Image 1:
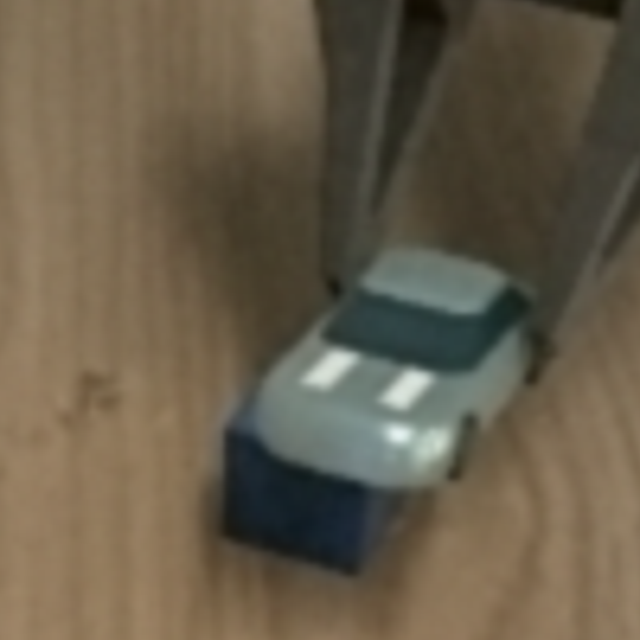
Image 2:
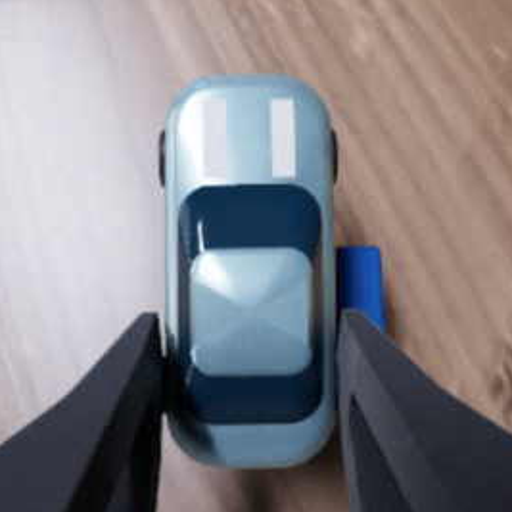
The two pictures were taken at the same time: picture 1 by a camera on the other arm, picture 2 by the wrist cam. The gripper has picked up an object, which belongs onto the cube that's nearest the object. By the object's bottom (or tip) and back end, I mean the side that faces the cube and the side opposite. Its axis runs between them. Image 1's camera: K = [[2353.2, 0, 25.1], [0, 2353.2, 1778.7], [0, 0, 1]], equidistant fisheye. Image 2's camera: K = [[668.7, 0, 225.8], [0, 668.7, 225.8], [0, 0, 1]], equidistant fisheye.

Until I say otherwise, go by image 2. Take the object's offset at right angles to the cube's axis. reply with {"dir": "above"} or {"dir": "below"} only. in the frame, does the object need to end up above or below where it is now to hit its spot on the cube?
{"dir": "below"}
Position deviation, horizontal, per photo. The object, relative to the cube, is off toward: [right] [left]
Left
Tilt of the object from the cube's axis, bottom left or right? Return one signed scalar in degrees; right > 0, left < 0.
-1
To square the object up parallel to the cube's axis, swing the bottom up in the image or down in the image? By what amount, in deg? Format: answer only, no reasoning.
10 degrees down
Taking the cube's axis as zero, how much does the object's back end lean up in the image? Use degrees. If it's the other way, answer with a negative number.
-10
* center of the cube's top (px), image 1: (322, 405)
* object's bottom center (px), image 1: (405, 402)
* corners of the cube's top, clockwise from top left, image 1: (276, 347), (422, 386), (371, 467), (219, 426)
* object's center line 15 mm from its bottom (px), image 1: (417, 320)
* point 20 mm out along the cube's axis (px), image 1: (329, 309)
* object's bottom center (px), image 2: (248, 271)
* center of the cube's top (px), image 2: (324, 305)
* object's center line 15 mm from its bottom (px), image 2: (250, 269)
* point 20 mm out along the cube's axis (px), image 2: (337, 289)
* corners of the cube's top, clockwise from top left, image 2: (259, 245), (382, 242), (389, 366), (262, 371)
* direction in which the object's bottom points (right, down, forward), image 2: [0.01, 0.09, 1.00]
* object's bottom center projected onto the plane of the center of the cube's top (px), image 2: (248, 280)
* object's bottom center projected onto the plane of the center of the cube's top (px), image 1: (401, 448)
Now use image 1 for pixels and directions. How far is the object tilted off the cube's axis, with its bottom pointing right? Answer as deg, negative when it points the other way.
-2
